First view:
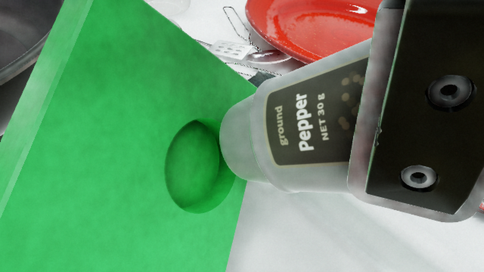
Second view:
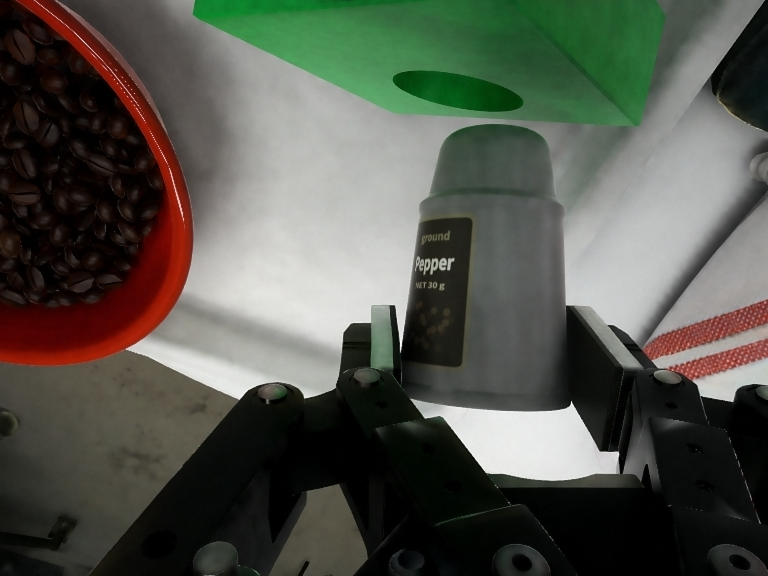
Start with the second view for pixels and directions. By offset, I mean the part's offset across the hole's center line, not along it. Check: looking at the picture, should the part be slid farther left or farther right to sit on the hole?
Farther left
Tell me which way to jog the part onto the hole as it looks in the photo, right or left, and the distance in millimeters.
Left, 12.4 millimeters
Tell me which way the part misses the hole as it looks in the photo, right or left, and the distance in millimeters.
Right, 12.4 millimeters
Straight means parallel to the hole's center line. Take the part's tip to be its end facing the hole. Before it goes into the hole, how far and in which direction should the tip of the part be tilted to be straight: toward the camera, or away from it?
6.3° toward the camera
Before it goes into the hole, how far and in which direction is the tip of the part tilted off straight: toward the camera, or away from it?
6.3° away from the camera
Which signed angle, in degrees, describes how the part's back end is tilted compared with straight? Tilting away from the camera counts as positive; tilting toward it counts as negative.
-6.3°
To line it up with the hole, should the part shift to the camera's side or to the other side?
the other side
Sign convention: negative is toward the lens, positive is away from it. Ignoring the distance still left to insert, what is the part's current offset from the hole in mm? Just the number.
-1.3
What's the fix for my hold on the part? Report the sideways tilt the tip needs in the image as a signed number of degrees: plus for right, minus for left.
8.7°
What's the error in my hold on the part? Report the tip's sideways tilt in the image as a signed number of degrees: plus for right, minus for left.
-8.7°
